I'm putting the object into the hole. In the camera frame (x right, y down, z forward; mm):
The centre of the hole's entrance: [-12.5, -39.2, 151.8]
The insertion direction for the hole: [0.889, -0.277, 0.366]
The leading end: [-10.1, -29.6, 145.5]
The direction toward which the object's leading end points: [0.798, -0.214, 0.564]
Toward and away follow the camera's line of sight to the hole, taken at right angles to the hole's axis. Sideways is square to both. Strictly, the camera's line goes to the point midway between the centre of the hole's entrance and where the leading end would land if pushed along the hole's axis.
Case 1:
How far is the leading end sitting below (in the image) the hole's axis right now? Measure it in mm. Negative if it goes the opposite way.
8
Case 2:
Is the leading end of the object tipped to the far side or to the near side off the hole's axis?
Far side
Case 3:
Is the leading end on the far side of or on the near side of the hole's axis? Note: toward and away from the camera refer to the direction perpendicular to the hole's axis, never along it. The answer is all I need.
Near side
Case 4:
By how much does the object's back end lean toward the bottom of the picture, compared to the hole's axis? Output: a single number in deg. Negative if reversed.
-5
